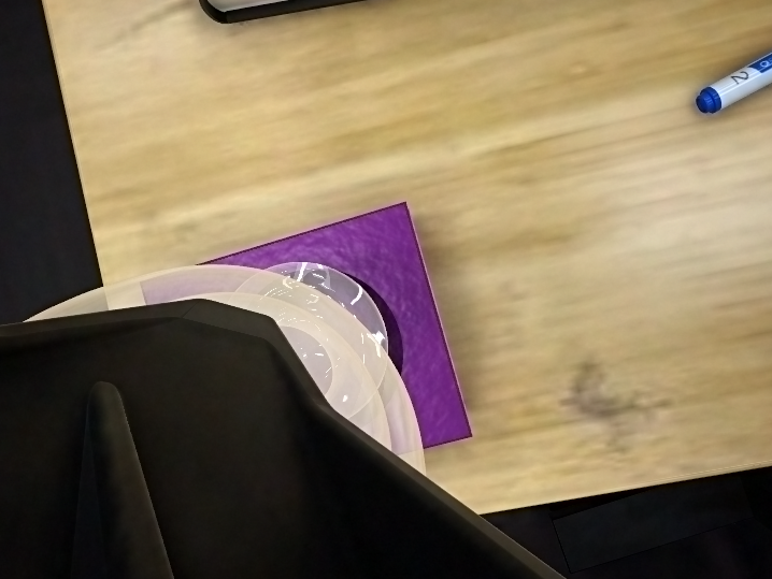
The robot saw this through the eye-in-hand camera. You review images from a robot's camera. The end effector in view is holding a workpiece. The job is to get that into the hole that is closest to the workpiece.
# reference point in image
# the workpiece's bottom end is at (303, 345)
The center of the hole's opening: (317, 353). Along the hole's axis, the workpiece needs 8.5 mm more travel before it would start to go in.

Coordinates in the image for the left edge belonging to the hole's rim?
(234, 352)

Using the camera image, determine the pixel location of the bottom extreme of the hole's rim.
(317, 438)

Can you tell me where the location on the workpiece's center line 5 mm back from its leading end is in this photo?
(300, 350)

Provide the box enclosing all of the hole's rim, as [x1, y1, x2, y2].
[234, 268, 403, 438]

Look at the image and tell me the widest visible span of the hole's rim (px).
171 px

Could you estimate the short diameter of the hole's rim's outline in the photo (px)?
167 px

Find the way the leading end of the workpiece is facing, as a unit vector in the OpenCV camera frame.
[0.11, -0.23, 0.97]

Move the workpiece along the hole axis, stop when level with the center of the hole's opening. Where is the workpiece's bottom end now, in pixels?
(308, 343)

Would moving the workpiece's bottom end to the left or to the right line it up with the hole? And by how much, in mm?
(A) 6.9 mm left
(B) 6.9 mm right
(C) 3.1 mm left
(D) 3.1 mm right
D

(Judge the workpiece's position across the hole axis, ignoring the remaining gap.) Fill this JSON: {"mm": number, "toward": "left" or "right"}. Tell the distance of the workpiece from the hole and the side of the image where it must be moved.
{"mm": 3.1, "toward": "right"}

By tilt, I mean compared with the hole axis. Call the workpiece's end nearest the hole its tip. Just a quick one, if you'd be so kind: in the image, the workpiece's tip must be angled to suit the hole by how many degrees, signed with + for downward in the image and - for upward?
+12°

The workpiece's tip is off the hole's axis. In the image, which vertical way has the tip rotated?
Up

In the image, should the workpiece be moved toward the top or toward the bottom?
Bottom
